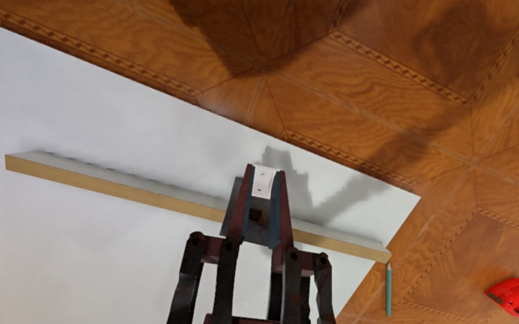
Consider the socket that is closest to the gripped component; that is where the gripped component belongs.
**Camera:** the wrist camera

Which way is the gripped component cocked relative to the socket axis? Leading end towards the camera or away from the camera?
Away
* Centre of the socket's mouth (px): (252, 214)
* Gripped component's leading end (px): (259, 189)
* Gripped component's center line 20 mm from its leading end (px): (264, 175)
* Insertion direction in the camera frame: [-0.31, 0.92, 0.23]
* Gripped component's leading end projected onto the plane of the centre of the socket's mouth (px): (250, 213)
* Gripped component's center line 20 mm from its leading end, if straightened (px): (265, 170)
